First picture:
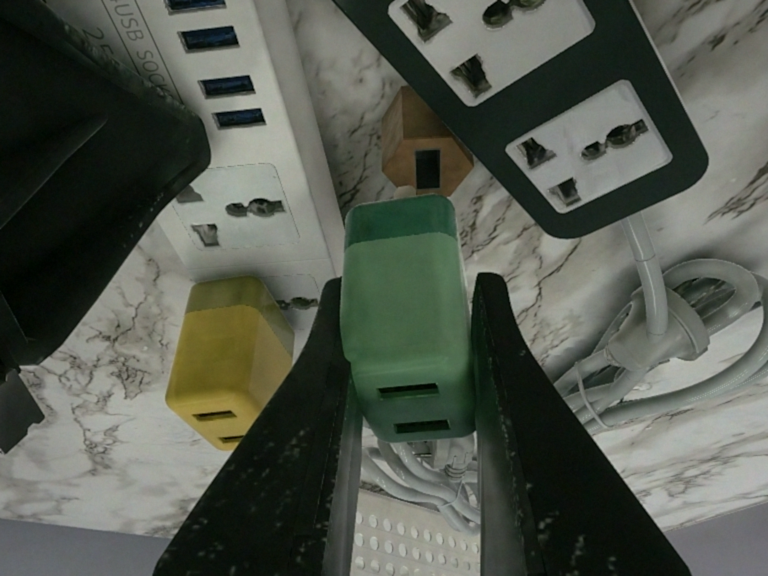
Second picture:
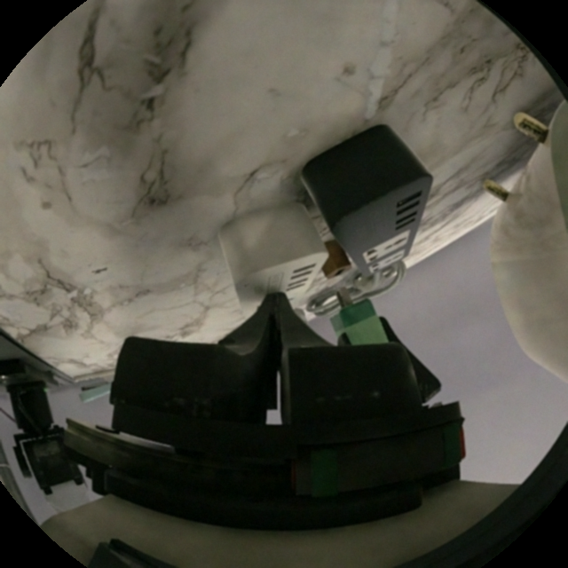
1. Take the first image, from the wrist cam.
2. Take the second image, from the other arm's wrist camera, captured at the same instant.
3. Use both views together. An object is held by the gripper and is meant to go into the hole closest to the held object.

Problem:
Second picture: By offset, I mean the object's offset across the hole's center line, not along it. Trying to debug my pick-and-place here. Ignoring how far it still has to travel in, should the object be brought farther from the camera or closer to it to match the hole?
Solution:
Farther
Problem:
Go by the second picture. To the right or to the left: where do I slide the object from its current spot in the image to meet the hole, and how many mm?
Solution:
To the right, 5.2 mm
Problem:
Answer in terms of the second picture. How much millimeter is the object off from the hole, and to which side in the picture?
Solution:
5.2 mm to the left
